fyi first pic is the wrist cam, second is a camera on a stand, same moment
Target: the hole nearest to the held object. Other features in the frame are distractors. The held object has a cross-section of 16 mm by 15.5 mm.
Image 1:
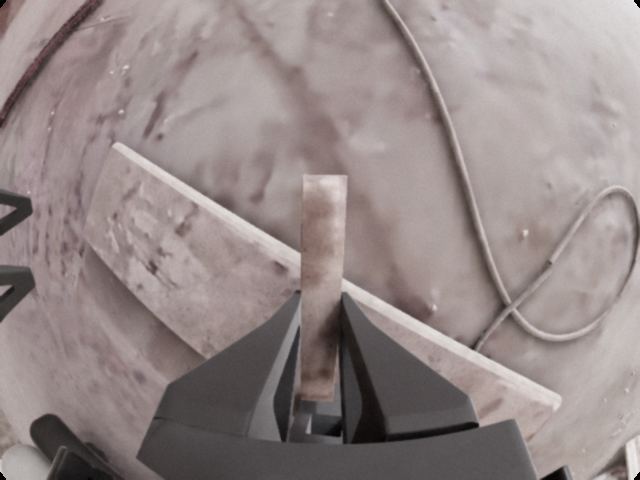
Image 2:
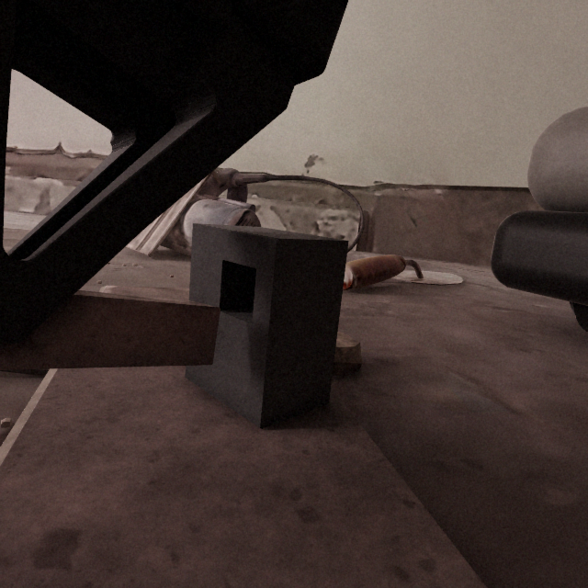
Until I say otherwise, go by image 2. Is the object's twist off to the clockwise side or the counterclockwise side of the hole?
counterclockwise
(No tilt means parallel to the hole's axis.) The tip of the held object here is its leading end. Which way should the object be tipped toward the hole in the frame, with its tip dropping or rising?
rising
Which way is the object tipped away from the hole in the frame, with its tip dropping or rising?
dropping
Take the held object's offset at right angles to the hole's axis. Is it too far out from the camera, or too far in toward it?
Too far in toward the camera, 2.9 mm.
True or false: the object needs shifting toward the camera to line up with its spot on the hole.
False
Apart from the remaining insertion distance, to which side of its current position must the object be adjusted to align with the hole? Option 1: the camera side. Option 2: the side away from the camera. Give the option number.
2
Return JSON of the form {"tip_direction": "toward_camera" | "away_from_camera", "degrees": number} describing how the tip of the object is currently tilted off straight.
{"tip_direction": "away_from_camera", "degrees": 2}
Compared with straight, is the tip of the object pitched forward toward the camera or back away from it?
The tip is pitched back away from the camera.
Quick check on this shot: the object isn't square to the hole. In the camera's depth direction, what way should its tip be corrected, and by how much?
Toward the camera, 2°
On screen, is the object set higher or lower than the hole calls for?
lower
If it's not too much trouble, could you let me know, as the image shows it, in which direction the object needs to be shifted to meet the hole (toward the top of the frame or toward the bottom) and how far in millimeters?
Toward the top of the frame, 10.8 mm
